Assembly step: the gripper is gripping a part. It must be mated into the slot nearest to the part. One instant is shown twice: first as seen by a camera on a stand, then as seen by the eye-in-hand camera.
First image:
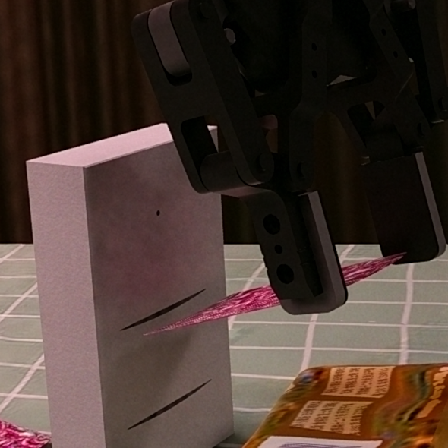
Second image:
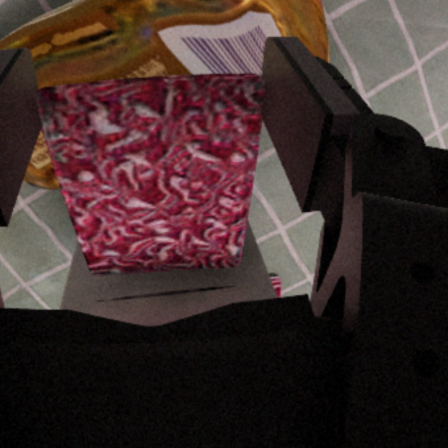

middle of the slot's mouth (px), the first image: [165, 310]
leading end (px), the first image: [187, 315]
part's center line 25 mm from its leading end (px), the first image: [234, 304]
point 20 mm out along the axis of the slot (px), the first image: [206, 319]
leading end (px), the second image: [165, 271]
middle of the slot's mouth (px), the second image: [168, 293]
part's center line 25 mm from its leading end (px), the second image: [161, 234]
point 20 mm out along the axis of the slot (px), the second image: [161, 254]
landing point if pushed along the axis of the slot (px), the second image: [168, 293]
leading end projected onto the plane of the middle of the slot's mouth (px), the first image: [164, 311]

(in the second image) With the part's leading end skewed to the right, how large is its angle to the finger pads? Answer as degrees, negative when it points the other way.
1

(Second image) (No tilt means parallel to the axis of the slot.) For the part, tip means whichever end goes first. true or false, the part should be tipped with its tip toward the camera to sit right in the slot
true

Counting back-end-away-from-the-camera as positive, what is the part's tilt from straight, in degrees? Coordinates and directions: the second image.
-21 degrees

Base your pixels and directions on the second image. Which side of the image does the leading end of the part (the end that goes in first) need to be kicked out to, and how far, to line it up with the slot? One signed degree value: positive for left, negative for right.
-2°

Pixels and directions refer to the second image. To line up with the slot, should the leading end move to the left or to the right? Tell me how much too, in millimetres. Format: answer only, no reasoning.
0.2 mm left
